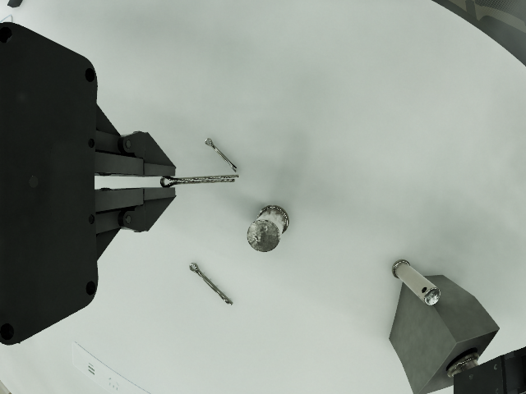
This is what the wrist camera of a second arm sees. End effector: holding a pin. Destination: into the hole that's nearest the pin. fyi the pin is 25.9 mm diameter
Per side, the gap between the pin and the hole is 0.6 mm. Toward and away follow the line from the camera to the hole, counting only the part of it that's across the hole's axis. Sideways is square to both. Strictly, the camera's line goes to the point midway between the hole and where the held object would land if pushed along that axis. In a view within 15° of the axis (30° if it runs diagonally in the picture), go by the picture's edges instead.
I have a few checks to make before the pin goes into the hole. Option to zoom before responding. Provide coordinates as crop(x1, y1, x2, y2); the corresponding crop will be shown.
crop(420, 294, 520, 394)
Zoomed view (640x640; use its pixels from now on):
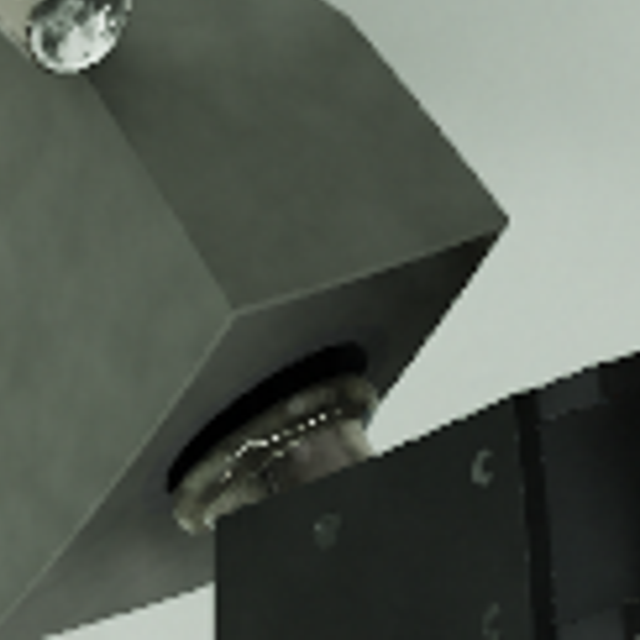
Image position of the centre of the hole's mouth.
(268, 424)
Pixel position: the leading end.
(268, 440)
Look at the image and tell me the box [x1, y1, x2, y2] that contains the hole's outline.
[165, 343, 368, 498]
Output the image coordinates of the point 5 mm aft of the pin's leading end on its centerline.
(285, 474)
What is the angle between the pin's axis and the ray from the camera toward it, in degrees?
73
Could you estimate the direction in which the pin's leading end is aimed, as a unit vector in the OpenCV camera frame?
[0.03, -0.41, 0.91]
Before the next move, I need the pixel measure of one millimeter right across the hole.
9.1
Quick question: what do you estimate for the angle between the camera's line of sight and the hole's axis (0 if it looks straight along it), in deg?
69
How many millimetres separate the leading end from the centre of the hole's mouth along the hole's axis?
2 mm
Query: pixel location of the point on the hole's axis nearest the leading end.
(274, 434)
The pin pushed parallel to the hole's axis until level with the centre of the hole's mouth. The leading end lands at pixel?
(262, 430)
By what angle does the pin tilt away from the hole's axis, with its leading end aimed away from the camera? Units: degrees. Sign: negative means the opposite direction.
-4
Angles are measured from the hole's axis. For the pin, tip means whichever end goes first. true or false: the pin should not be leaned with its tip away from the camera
false
